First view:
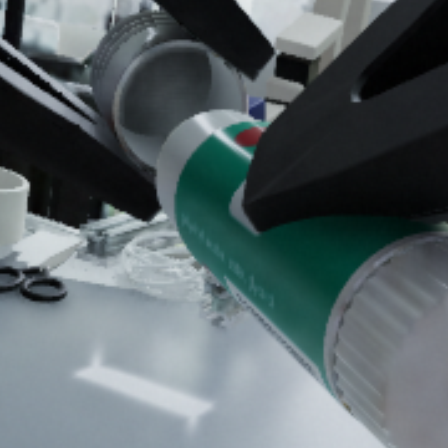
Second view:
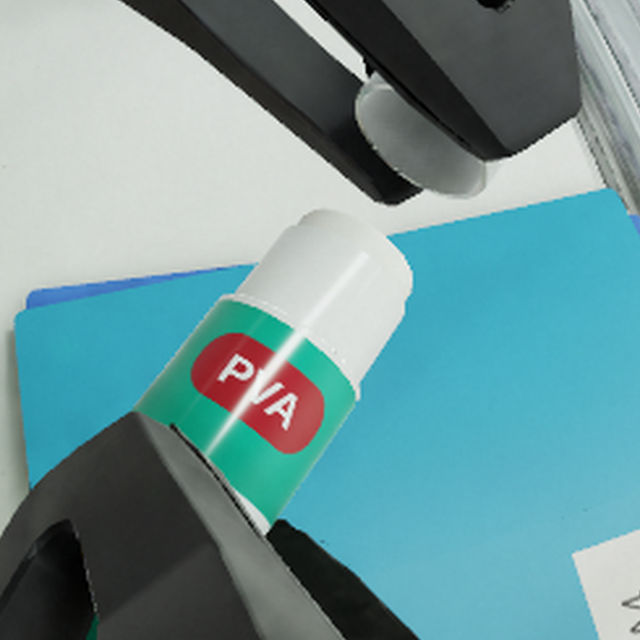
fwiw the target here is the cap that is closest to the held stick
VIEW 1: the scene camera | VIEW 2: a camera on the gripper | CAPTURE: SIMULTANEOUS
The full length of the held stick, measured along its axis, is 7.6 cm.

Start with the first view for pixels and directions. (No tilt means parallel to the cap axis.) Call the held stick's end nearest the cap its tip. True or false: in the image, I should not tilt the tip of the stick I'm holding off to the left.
True
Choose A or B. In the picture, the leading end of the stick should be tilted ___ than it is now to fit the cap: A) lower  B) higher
B
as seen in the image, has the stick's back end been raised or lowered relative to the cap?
it's been raised.
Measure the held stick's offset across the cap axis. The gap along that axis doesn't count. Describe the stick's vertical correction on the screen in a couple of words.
Move it up
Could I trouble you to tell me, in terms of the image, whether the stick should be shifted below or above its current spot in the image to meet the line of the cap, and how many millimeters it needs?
Above, 4 mm
